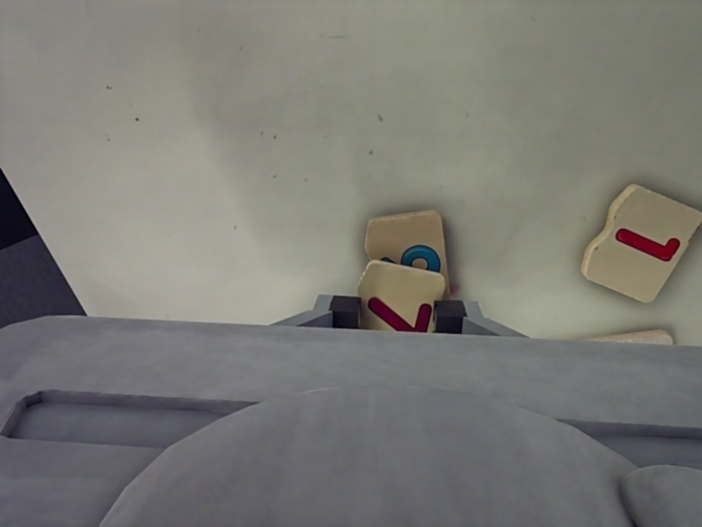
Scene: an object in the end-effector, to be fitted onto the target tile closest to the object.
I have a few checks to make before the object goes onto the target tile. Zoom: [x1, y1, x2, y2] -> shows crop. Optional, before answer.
[200, 150, 520, 470]
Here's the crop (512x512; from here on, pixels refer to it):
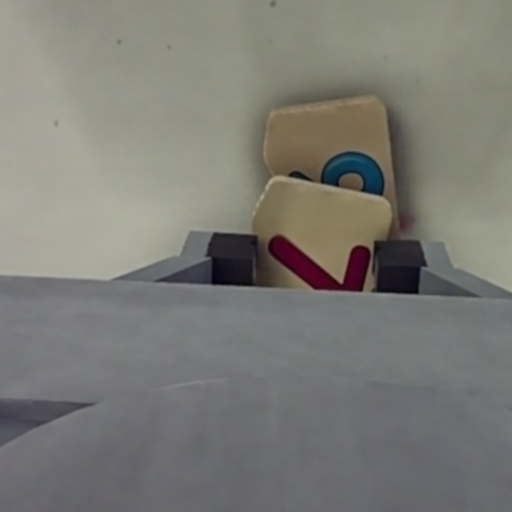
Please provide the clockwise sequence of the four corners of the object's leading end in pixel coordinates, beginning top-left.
(261, 171), (392, 198), (355, 353), (230, 326)
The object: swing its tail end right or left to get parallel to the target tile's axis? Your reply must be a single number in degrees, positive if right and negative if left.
-1
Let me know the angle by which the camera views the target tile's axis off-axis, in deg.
18
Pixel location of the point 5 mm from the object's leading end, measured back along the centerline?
(309, 271)
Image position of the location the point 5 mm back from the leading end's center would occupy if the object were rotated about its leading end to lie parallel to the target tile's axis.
(309, 273)
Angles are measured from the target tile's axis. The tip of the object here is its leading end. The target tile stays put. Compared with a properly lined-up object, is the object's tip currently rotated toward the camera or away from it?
The tip is rotated 6° away from the camera.
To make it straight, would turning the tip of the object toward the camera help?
Yes
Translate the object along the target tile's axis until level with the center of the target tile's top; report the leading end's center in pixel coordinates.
(311, 238)
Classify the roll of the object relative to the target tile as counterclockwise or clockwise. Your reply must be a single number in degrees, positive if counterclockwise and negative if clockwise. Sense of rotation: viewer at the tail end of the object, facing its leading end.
-20
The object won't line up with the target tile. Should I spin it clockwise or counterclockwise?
Spin it 20° counterclockwise.
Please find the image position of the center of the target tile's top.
(331, 183)
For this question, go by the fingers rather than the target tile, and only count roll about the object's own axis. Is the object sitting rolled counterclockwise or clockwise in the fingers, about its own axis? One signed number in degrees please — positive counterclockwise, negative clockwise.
-10
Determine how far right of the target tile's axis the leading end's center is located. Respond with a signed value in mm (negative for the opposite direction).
-4.3
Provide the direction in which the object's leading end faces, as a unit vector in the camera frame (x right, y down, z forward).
[0.08, -0.20, 0.98]
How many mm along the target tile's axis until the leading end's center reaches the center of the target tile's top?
14.9 mm
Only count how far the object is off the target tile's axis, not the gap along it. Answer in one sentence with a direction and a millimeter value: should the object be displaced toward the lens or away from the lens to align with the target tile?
It should be displaced 13.4 mm toward the lens.
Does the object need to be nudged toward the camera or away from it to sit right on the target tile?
Toward it
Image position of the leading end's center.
(309, 264)
